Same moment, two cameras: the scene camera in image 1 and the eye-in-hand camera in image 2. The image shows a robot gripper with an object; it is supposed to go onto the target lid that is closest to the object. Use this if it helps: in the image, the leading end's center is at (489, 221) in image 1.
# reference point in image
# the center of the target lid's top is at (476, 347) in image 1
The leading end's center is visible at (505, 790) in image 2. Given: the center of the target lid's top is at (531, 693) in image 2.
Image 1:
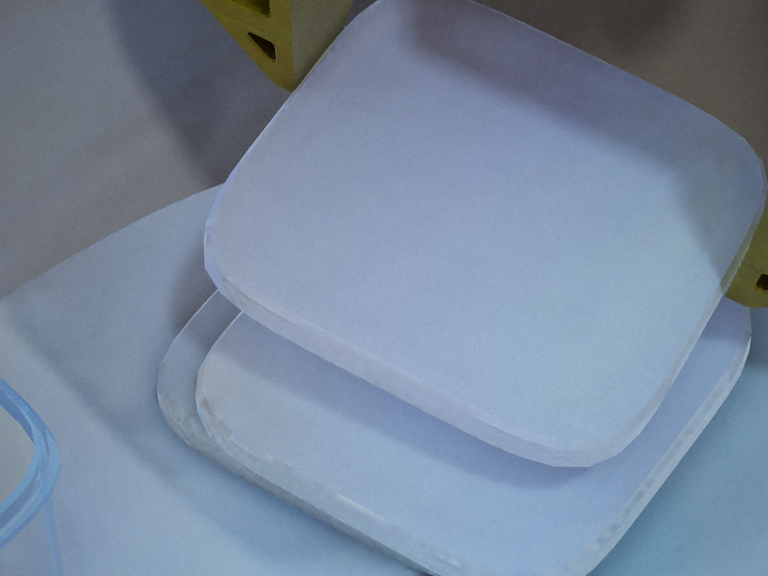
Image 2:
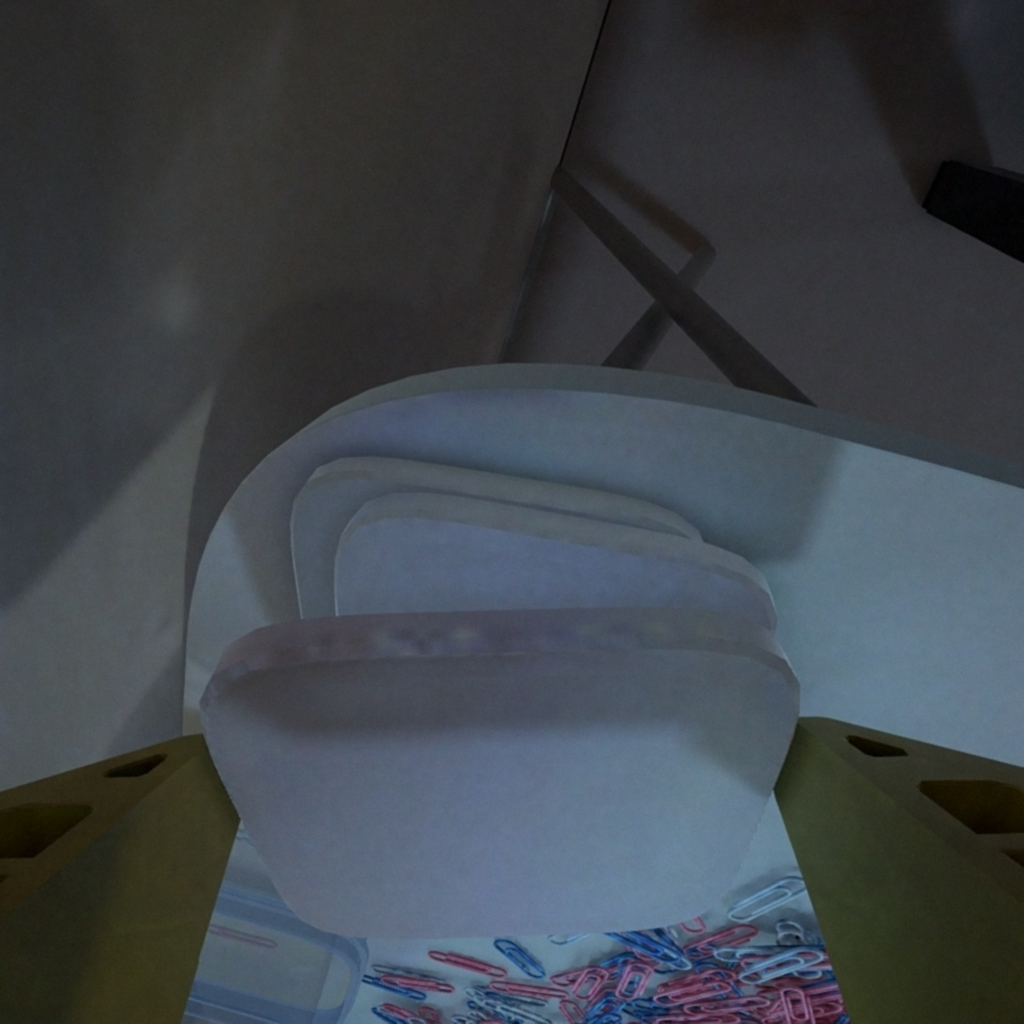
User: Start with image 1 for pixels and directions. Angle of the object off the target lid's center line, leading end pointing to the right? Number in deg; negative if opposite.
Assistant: -9
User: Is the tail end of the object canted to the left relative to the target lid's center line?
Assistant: no
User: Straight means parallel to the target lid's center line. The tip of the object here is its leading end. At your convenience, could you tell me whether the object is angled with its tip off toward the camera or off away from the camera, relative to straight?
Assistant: Away
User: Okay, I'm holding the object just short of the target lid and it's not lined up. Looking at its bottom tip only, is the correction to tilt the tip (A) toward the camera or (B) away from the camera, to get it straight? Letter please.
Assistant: A
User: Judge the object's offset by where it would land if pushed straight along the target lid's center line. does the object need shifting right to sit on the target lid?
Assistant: no
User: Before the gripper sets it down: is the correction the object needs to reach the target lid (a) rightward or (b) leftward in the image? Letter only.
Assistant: b
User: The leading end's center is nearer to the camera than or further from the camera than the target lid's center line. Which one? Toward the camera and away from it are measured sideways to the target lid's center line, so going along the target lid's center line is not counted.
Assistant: further
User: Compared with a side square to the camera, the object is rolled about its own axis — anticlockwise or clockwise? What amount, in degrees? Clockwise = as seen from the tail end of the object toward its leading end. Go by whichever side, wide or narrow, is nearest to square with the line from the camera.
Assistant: 14 degrees clockwise
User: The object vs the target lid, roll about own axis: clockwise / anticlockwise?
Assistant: anticlockwise
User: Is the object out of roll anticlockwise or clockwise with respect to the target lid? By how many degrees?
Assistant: 7 degrees anticlockwise
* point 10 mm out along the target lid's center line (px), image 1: (476, 310)
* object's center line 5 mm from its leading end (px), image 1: (494, 203)
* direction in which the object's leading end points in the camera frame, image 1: [-0.13, 0.59, 0.80]
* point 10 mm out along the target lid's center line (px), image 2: (524, 736)
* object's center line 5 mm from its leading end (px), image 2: (505, 821)
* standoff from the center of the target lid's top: 25.1 mm
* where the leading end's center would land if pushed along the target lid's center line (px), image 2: (526, 669)
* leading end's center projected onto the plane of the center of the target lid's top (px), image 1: (488, 319)
